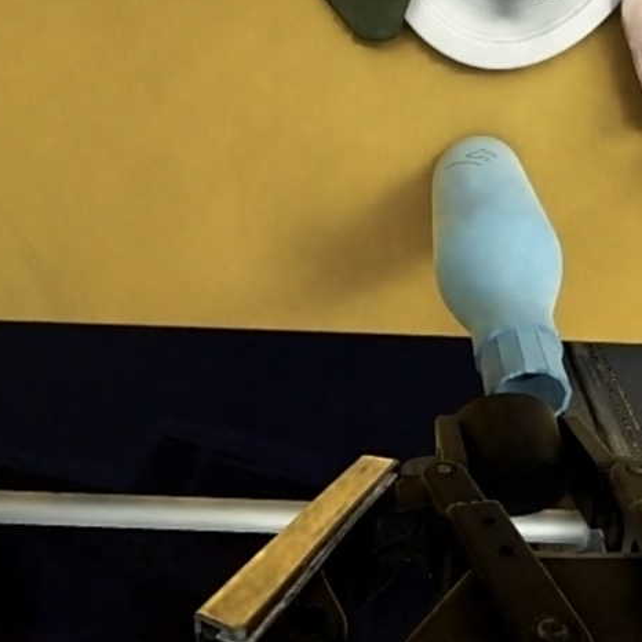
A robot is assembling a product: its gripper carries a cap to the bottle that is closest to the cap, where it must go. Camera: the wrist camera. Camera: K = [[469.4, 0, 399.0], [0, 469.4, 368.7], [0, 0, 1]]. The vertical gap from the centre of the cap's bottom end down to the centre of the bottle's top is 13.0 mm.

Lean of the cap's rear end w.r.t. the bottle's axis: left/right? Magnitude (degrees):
left, 1°
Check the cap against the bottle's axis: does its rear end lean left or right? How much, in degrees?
left, 1°
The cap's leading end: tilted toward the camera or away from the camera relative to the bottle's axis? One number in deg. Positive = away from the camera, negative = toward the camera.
-4
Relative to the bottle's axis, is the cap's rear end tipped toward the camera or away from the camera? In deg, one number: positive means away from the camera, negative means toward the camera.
4
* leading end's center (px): [502, 426]
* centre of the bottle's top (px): [529, 399]
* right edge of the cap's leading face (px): [555, 416]
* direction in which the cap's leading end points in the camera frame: [0.02, -0.70, 0.71]
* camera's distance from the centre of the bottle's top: 18.8 cm
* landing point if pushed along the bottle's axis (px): [497, 401]
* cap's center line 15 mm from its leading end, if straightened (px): [508, 458]
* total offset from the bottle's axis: 11.9 mm
